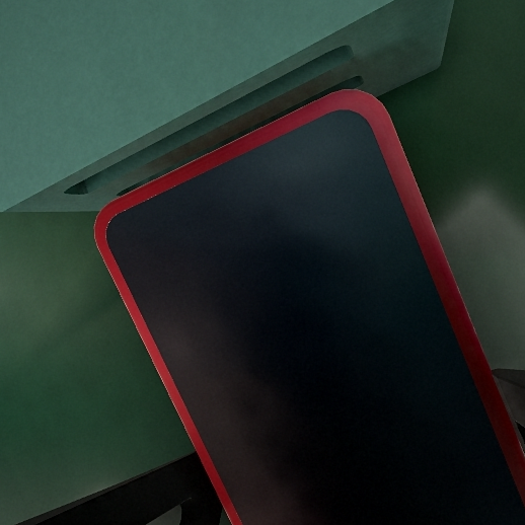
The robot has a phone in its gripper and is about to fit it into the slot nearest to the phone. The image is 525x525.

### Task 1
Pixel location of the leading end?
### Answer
(213, 151)
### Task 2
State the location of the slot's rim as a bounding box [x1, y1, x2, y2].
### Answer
[64, 46, 350, 194]
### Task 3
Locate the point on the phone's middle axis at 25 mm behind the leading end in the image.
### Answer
(253, 241)
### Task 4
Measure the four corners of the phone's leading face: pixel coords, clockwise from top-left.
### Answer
(92, 208), (350, 81), (351, 86), (109, 204)
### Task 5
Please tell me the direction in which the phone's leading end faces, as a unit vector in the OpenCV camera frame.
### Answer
[-0.40, -0.91, -0.09]
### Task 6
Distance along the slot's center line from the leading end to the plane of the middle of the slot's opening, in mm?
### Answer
6.7 mm
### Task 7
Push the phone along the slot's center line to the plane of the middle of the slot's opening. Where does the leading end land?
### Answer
(204, 127)
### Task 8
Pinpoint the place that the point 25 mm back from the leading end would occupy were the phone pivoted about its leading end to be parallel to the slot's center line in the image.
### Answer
(247, 244)
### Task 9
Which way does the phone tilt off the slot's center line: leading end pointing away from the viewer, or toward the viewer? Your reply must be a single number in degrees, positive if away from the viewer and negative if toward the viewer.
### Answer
-9
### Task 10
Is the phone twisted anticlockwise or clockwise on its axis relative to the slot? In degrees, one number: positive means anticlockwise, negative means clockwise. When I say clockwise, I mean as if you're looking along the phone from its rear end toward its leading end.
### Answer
-3
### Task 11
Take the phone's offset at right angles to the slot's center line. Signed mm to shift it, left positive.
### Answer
3.0 mm
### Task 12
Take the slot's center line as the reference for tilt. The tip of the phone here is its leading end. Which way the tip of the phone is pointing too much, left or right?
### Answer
It points too much to the left.
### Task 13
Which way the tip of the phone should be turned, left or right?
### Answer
It should be turned to the right.
